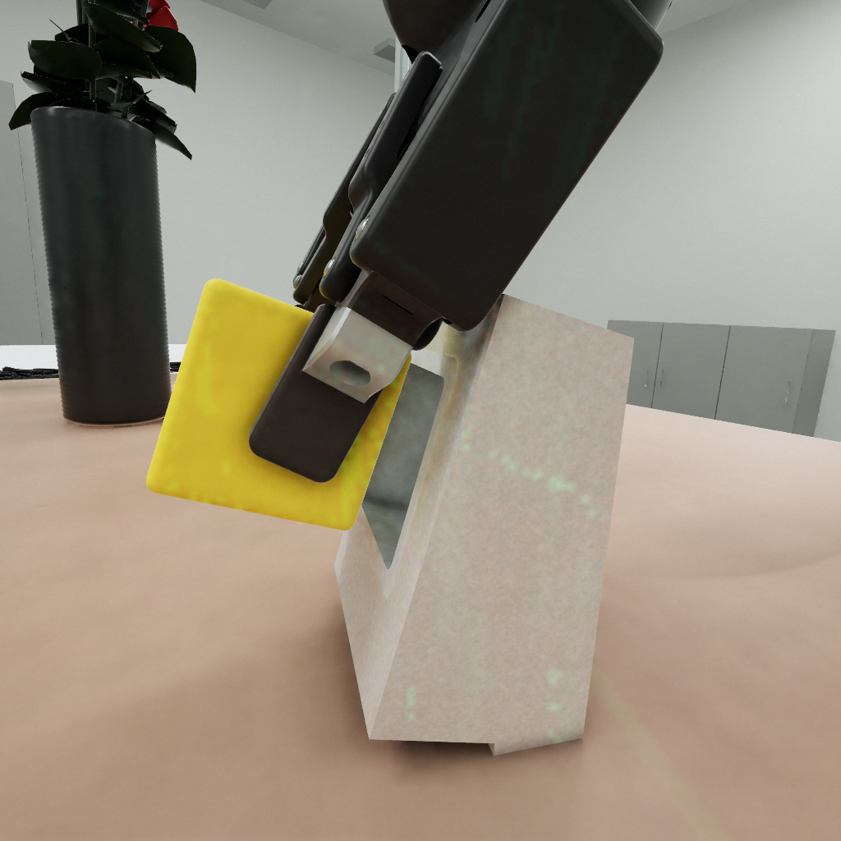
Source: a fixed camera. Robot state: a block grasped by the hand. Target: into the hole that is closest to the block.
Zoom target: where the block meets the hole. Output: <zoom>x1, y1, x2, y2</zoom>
<zoom>30, 240, 520, 730</zoom>
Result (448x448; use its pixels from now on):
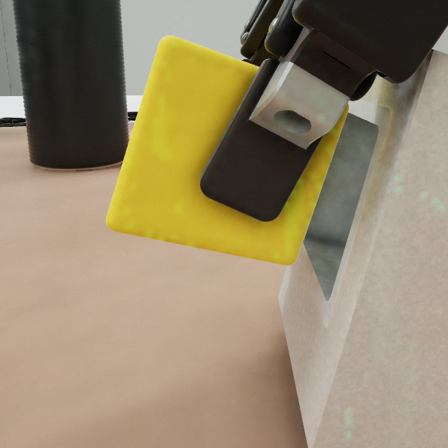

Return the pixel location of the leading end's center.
[303, 168]

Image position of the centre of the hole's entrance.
[333, 192]

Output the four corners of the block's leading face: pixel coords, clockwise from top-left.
[309, 91], [354, 102], [296, 269], [268, 215]

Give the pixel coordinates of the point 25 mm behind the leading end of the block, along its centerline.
[228, 146]

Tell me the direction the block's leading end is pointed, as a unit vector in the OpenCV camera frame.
[0.88, 0.27, 0.39]

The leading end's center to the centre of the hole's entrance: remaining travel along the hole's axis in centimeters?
1.06 cm

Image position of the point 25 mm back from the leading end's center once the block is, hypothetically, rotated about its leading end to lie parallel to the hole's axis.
[226, 150]

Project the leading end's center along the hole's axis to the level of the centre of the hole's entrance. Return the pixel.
[334, 175]

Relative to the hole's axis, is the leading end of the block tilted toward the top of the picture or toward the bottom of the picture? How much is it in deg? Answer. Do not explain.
Down, 3 degrees

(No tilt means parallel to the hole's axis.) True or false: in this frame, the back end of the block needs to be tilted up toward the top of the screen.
False

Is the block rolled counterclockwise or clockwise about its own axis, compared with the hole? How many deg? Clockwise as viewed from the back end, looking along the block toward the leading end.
Counterclockwise, 1 degree

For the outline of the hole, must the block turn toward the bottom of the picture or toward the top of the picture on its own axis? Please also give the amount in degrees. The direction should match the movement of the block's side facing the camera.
Down, 1 degree

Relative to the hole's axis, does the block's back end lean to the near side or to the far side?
Near side

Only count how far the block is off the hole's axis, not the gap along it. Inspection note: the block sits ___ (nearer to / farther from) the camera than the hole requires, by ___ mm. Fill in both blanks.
Farther from, 3.8 mm

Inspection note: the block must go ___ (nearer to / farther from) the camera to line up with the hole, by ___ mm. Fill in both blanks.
Nearer to, 3.8 mm

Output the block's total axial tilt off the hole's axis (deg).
6 degrees
